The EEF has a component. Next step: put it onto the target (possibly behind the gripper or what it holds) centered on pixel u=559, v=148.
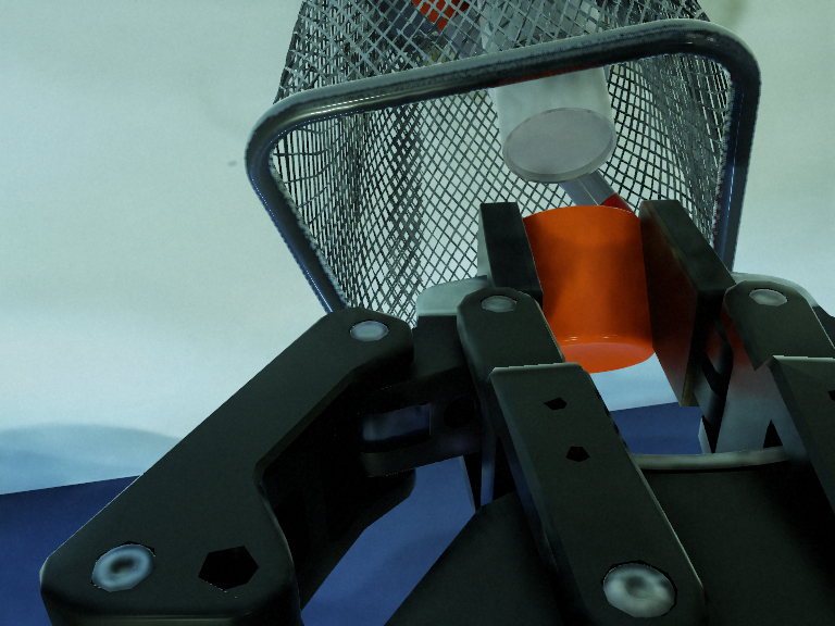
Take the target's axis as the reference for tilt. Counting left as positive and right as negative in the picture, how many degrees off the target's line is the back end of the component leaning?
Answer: 4.1°
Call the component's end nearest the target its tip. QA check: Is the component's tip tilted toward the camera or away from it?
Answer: The tip is tilted 13.1° toward the camera.
